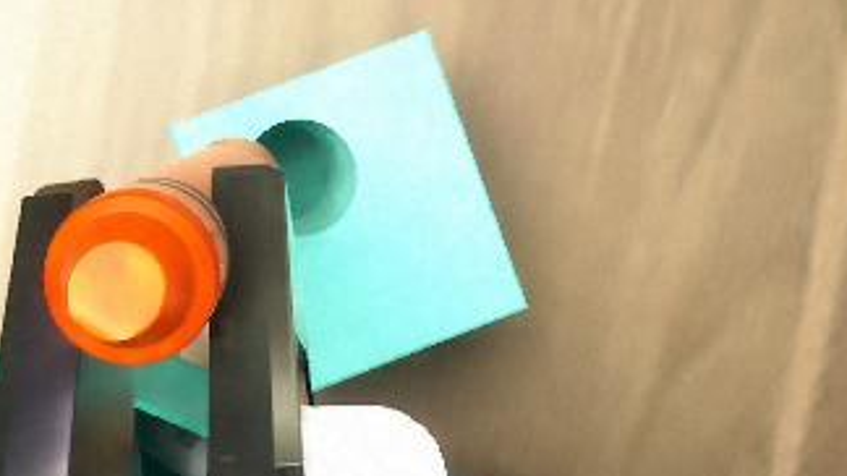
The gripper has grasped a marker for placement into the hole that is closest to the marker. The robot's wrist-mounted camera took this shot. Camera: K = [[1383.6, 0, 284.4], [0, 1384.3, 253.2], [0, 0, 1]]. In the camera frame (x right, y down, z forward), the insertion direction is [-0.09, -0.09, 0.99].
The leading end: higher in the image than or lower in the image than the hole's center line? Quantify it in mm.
0 mm

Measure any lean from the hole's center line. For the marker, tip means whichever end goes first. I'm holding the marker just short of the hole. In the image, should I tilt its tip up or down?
Down

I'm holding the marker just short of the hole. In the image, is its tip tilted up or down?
Up

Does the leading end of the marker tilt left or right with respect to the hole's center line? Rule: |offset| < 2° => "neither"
Right

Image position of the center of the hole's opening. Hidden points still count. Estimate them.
(299, 178)

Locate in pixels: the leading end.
(236, 181)

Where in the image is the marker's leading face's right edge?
(281, 182)

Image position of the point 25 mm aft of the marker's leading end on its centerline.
(222, 194)

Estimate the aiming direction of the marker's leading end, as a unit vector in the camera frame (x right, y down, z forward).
[0.05, -0.12, 0.99]

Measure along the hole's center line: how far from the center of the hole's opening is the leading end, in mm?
Unclear from nearly end-on: probably 0 to 20 mm. A side view would help.

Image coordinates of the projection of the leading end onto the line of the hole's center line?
(302, 178)

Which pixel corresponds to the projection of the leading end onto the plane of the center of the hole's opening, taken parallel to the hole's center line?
(234, 180)
